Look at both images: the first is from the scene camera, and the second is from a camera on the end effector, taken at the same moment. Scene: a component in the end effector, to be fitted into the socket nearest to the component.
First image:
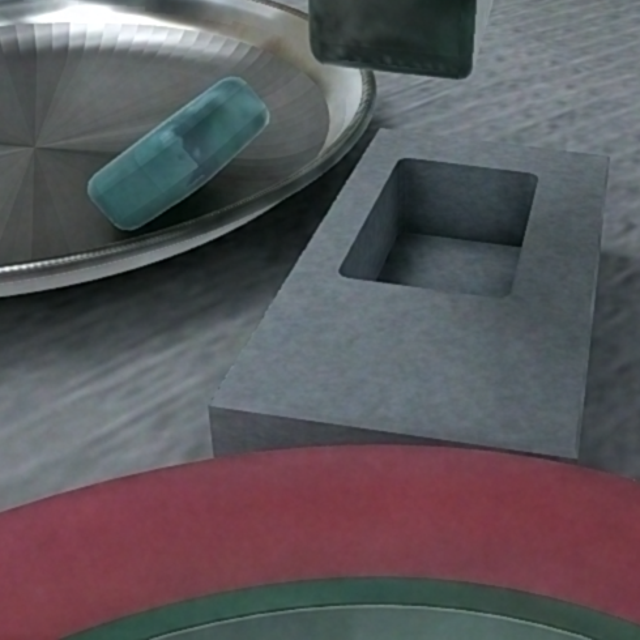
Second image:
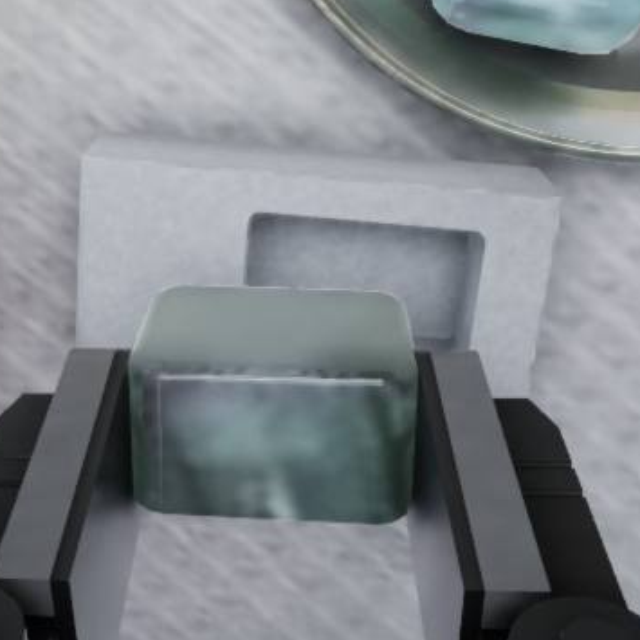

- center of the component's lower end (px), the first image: (410, 35)
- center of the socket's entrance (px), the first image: (448, 219)
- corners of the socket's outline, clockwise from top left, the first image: (399, 156), (539, 174), (509, 299), (334, 276)
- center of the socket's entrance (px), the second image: (358, 294)
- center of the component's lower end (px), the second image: (277, 351)
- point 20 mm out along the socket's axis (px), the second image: (364, 343)
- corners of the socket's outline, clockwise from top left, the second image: (248, 210), (487, 232), (464, 376), (237, 353)
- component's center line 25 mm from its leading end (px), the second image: (269, 449)
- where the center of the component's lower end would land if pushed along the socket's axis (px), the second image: (284, 266)
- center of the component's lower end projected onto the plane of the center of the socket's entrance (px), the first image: (407, 259)
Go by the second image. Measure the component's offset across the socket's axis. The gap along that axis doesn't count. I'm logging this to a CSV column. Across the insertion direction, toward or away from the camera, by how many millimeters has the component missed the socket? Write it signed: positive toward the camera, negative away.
4.9
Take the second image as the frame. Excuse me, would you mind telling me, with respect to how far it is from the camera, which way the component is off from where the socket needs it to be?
Too near the camera
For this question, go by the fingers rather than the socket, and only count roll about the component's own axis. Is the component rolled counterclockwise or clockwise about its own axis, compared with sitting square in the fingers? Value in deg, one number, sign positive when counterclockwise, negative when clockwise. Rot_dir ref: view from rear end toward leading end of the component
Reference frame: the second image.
-1
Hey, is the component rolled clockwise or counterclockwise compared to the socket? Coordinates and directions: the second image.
counterclockwise
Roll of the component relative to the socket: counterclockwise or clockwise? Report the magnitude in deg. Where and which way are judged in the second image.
counterclockwise, 4°
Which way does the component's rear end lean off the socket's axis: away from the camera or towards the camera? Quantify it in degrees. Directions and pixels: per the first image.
0°
